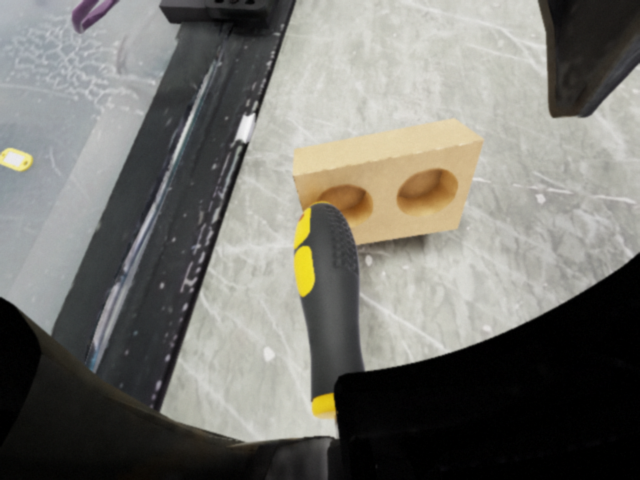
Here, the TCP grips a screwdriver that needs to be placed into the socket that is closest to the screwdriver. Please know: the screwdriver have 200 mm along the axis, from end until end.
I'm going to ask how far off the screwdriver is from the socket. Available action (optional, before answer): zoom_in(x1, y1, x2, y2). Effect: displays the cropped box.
zoom_in(160, 110, 430, 380)
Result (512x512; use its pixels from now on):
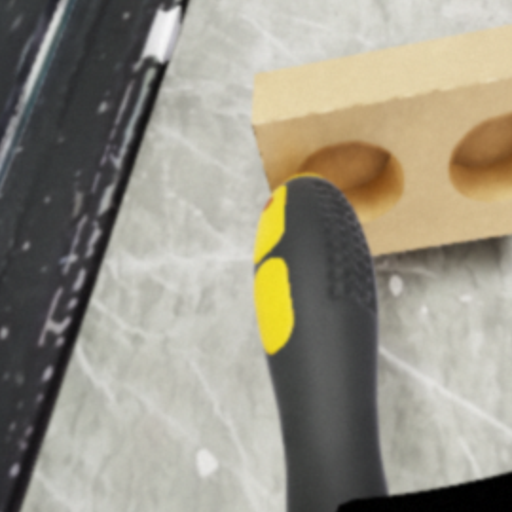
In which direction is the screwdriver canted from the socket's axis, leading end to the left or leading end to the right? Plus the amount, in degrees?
0 deg
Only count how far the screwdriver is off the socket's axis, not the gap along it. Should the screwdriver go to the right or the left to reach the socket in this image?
The right
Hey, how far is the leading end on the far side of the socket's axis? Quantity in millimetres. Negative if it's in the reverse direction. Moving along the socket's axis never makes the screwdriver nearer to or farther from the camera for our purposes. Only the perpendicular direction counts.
-2.5
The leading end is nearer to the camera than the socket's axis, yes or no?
yes
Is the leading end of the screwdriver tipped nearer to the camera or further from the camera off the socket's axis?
nearer
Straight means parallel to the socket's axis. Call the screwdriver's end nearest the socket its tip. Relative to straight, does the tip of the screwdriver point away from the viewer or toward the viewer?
toward
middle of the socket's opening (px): [348, 186]
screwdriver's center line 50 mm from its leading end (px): [318, 321]
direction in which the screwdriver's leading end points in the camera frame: [-0.06, -0.71, 0.70]
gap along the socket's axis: 3.0 mm
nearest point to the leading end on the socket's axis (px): [350, 192]
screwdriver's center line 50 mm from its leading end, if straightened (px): [316, 318]
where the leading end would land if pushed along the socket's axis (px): [304, 187]
